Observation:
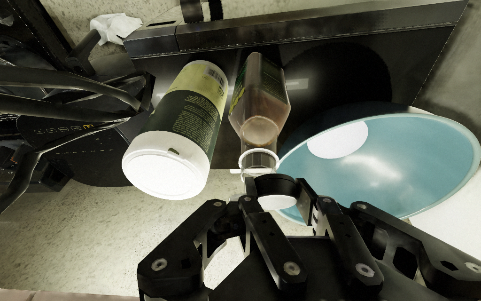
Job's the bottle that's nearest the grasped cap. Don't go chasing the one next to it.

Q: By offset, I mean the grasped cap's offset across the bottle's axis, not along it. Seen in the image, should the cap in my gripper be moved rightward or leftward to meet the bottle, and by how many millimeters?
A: Leftward, 12 mm
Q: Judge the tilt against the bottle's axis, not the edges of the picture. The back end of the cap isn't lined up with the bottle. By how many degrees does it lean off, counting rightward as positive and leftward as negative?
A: +2.9°
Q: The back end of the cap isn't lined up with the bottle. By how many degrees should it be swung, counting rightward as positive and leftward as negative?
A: -2.9°
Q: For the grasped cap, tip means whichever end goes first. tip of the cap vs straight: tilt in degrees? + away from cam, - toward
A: -11.0°
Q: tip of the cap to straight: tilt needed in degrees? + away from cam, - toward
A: +11.0°
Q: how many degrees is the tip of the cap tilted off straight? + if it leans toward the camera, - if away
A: +11.0°
